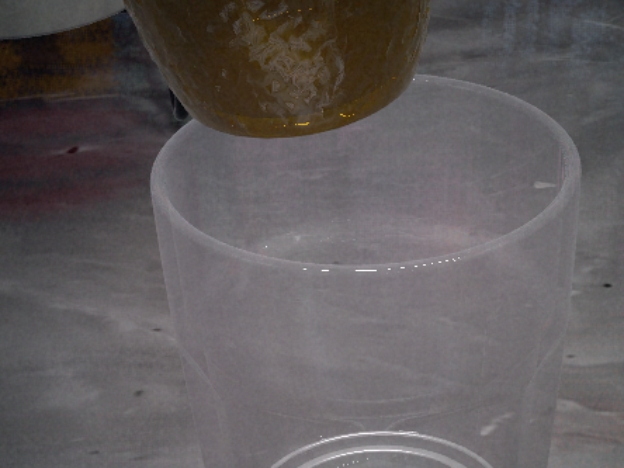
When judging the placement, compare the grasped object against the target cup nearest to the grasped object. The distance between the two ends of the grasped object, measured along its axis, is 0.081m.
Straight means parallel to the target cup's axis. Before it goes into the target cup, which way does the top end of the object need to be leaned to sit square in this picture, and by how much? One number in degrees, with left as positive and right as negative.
-5.9°

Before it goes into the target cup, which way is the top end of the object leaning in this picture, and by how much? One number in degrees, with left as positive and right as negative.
5.9°

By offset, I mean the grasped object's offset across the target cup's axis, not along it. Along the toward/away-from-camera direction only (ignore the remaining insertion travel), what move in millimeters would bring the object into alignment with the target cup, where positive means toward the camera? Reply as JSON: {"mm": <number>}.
{"mm": 25}

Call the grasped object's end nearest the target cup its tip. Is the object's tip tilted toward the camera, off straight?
No.

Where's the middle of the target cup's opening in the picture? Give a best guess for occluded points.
(365,163)

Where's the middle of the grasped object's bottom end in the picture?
(299,79)

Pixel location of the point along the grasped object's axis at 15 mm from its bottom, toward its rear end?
(288,13)

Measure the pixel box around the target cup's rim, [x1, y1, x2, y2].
[163, 76, 566, 262]

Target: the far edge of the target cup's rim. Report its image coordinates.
(359,76)

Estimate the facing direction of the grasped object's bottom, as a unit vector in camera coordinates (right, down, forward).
[0.14, 0.83, 0.54]

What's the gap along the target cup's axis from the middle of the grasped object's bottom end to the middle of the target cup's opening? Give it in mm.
7 mm

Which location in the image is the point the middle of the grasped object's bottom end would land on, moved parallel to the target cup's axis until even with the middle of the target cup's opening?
(301,110)

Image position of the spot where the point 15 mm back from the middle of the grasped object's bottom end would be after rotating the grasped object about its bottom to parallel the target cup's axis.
(295,11)

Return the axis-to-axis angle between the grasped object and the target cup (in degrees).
6.5 degrees
